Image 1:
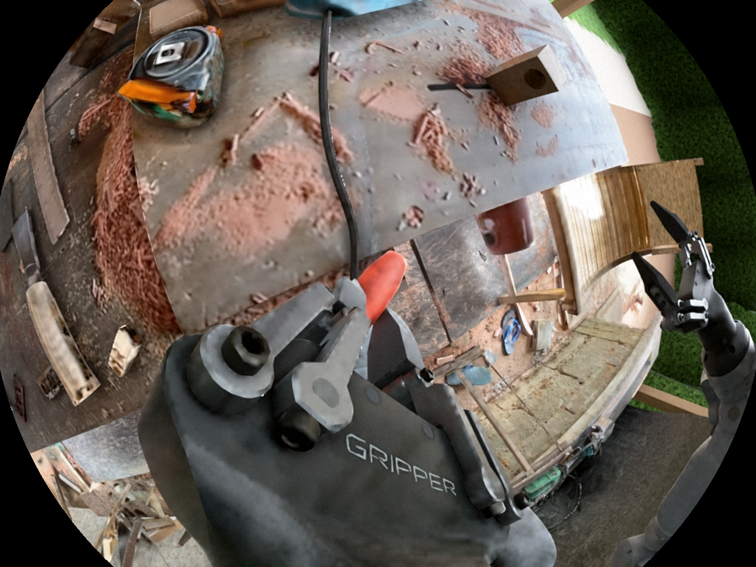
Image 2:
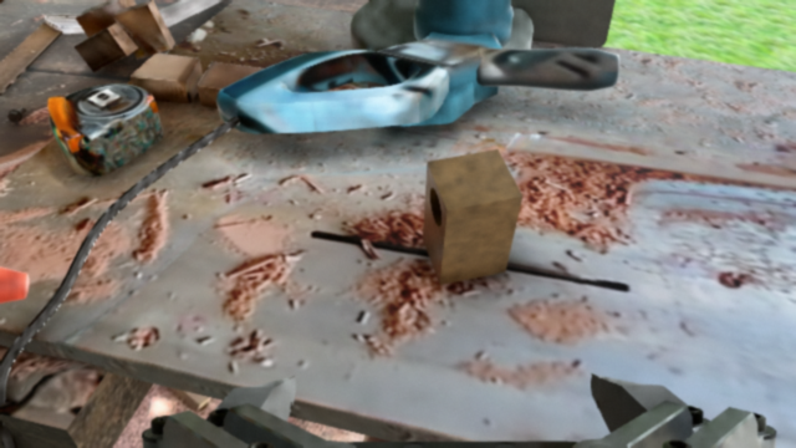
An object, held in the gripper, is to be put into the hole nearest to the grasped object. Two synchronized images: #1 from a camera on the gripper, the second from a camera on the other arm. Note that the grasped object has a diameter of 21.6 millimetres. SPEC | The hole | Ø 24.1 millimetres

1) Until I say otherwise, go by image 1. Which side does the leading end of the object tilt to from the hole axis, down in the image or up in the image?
down
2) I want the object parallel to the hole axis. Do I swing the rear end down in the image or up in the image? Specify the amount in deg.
down, 15°
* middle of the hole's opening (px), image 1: (535, 79)
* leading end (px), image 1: (397, 259)
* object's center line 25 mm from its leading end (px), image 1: (372, 291)
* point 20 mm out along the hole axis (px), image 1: (529, 86)
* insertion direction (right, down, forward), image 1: [0.61, -0.79, 0.09]
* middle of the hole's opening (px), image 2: (435, 207)
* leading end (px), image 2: (25, 286)
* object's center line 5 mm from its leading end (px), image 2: (15, 285)
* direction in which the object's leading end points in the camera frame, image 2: [0.96, 0.06, 0.27]
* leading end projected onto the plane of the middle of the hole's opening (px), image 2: (435, 208)
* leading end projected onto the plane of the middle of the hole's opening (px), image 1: (534, 79)
